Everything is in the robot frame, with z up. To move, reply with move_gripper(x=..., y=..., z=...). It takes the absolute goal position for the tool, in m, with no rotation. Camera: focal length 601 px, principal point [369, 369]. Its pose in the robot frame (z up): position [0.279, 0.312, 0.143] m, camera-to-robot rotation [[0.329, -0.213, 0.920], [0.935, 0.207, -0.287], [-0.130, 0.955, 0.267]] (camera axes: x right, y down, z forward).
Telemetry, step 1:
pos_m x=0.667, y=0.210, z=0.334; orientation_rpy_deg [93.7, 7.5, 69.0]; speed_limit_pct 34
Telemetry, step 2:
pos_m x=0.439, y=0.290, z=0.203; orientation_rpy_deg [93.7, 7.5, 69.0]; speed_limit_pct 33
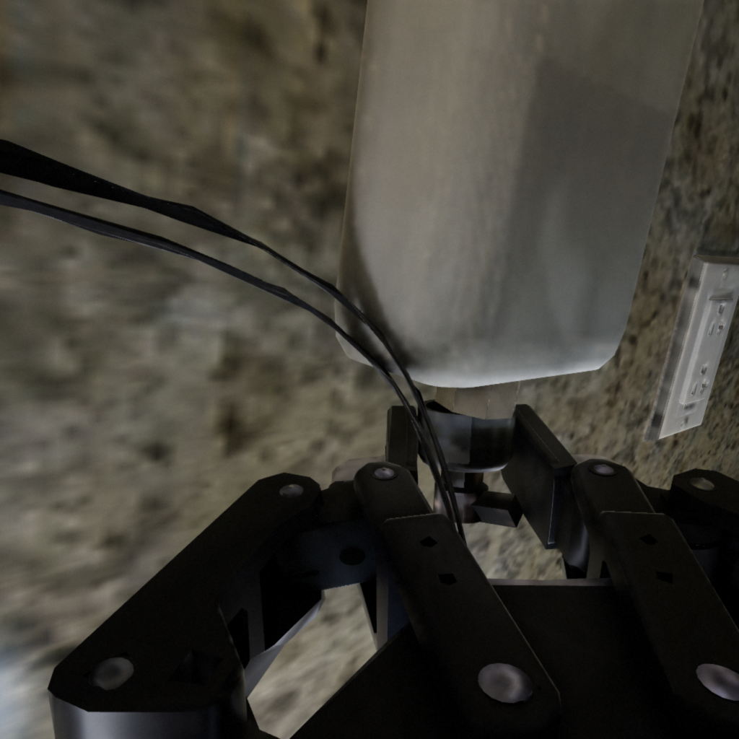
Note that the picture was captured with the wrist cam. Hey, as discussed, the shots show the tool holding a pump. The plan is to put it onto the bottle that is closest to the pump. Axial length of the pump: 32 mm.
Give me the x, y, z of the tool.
x=0.439, y=0.290, z=0.203
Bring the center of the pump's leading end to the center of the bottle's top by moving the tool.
move_gripper(x=0.428, y=0.294, z=0.199)
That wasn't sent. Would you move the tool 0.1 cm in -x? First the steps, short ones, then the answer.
Now at x=0.439, y=0.290, z=0.203
Move by x=-0.001, y=0.000, z=0.000
x: 0.439 - 0.001 = 0.438
y: 0.290 + 0.000 = 0.290
z: 0.203 + 0.000 = 0.203
Answer: move_gripper(x=0.438, y=0.290, z=0.203)
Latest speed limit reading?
33%
